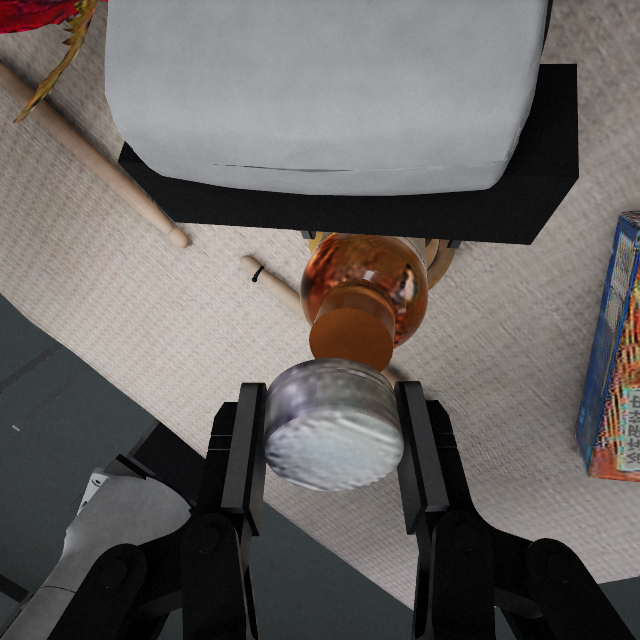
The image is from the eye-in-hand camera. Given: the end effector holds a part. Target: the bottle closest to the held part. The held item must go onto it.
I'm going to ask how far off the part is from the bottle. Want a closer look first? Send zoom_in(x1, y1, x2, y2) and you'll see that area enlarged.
zoom_in(220, 240, 490, 510)
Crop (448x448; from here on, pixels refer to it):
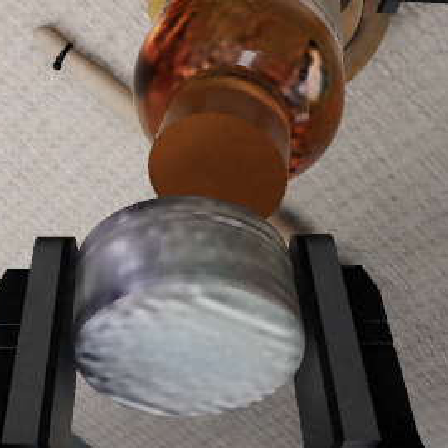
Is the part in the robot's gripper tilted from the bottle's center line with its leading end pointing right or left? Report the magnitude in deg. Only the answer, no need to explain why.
left, 15°
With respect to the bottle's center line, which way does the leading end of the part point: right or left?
left
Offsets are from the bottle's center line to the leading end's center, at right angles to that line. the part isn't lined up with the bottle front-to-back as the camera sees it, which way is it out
forward, toward the camera
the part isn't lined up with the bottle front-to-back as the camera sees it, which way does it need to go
back, away from the camera
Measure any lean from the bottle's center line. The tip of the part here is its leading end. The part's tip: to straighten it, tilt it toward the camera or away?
Away, by 5°.
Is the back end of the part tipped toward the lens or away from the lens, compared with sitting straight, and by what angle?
Away from the lens, 5°
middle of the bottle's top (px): (215, 175)
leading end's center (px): (182, 271)
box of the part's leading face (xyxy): [75, 194, 290, 335]
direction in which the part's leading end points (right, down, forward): [-0.01, -0.62, 0.78]
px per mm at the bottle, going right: 4.2
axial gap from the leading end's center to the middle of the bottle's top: 39 mm
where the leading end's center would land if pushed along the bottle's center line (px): (216, 163)
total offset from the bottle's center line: 3 mm
